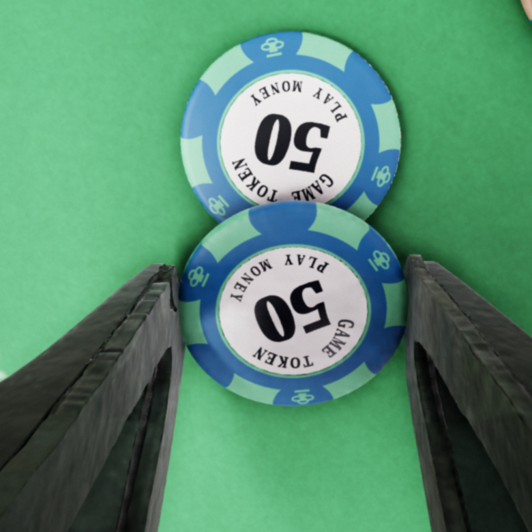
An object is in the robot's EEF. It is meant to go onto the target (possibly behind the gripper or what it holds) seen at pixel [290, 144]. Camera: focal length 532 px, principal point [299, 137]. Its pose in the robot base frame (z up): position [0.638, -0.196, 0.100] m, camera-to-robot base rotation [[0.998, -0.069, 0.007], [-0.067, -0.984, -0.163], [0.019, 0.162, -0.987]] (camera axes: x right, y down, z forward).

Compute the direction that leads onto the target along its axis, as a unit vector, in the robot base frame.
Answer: [0.00, 0.00, -1.00]

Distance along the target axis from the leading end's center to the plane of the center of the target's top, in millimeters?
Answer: Unclear from nearly end-on: roughly 4 to 15 mm. A side view would help.

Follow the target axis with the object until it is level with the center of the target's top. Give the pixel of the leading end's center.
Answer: [293, 287]

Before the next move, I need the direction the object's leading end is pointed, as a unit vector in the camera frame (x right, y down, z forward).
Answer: [-0.02, -0.29, 0.96]

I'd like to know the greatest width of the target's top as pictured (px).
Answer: 223 px

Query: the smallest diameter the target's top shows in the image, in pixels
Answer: 216 px

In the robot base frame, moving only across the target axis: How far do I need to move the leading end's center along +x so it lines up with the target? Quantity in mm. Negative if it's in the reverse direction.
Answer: 1

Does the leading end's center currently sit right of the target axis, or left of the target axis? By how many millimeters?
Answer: 0 mm

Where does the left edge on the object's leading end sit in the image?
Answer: [179, 304]

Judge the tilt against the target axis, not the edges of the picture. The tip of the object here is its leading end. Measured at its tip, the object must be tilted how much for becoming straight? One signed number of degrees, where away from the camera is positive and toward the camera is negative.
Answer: +8°

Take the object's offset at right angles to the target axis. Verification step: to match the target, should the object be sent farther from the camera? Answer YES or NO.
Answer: NO

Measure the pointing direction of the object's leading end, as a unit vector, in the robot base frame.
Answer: [0.01, 0.13, -0.99]

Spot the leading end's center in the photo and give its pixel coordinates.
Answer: [293, 302]

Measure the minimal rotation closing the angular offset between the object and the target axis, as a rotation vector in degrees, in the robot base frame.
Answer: [-8, 0, 0]
